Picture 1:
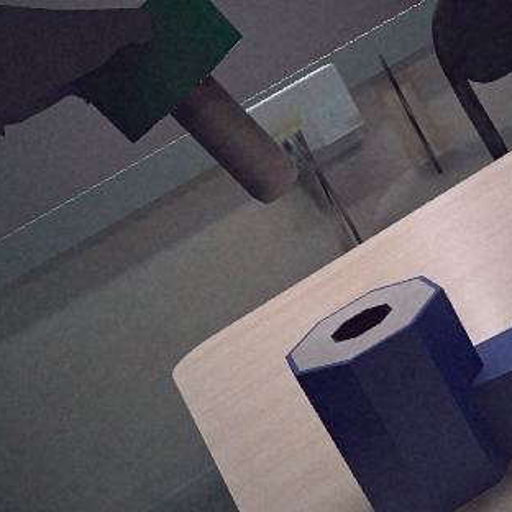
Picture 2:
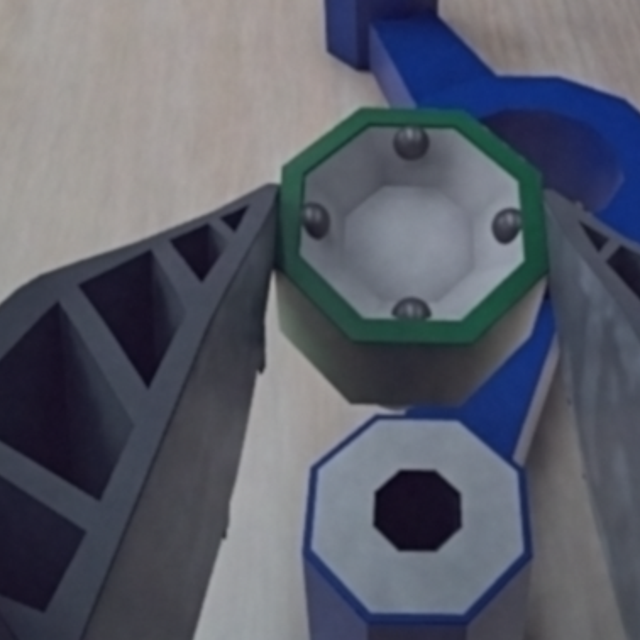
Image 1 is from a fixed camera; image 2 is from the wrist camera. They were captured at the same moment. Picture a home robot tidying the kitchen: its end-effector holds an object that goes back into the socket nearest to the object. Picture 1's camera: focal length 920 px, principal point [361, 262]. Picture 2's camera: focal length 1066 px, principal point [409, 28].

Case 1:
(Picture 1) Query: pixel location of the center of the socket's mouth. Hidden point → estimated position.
[361, 322]
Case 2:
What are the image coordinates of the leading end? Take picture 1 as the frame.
[282, 188]
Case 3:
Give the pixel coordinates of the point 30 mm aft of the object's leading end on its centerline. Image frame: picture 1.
[179, 82]
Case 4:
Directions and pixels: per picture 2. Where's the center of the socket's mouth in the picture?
[417, 509]
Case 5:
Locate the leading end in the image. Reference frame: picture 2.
[395, 378]
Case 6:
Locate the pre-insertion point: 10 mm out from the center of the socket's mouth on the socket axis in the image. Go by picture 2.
[418, 472]
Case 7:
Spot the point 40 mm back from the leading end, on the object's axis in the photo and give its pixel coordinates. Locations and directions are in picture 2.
[410, 237]
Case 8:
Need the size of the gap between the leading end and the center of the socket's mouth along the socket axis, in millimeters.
33.1 mm
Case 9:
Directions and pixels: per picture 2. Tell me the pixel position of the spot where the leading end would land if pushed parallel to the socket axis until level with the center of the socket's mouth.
[396, 511]
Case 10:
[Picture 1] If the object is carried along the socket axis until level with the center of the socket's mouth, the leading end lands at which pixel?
[356, 320]
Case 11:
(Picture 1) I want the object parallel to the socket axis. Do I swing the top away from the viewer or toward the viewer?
Away
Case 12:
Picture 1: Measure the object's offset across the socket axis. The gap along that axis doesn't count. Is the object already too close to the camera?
No
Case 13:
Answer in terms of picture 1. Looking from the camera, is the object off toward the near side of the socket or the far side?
Far side
